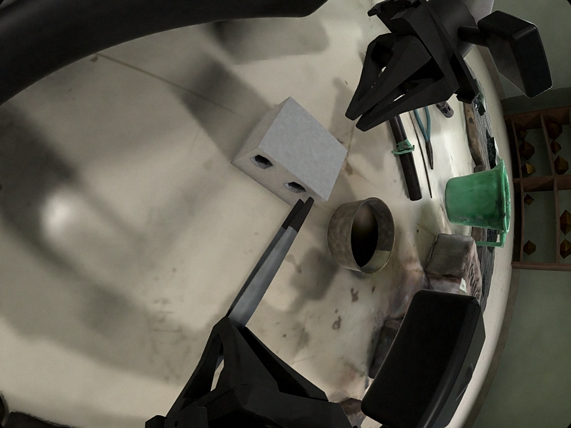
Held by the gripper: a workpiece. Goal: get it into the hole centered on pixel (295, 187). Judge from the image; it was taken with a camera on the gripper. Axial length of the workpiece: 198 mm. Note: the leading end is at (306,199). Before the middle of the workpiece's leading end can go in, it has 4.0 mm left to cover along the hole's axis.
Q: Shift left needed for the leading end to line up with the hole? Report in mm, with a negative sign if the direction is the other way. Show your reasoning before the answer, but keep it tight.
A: Leading end at (306,199), hole at (295,187)
Gap along the axis ≈ 4.0 mm
Pushed straight in, it lands at (308,195)
Its miss has a component of 15.6 px right
Scale that way ≈ 1.23 px/mm
Offset = 15.6 / 1.23 = 12.7 mm
So: 12.7
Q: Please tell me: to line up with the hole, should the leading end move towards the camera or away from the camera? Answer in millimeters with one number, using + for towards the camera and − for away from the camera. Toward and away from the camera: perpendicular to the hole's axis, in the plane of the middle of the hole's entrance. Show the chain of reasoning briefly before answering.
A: Leading end at (306,199), hole at (295,187)
Gap along the axis ≈ 4.0 mm
Pushed straight in, it lands at (308,195)
Its miss has a component of 1.4 px away from the camera
Scale that way ≈ 0.48 px/mm
Offset = 1.4 / 0.48 = 2.9 mm
So: 2.9
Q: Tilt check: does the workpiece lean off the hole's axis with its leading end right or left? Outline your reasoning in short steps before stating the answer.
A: Leading end at (306,199)
50 mm back along its center line: (276,251)
If it were straight, that would be at (281,255)
The difference has a component of 6.0 px left
At about 1.33 px/mm, that's 6.0 / 1.33 = 4.5 mm
Its tail end leans asin(4.5 / 50) = 5° that way, so its leading end points right
So: right
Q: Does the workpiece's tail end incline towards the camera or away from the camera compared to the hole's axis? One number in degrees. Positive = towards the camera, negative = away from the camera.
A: 6
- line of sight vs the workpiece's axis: 62°
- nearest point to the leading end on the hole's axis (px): (293,191)
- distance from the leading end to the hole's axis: 13.0 mm
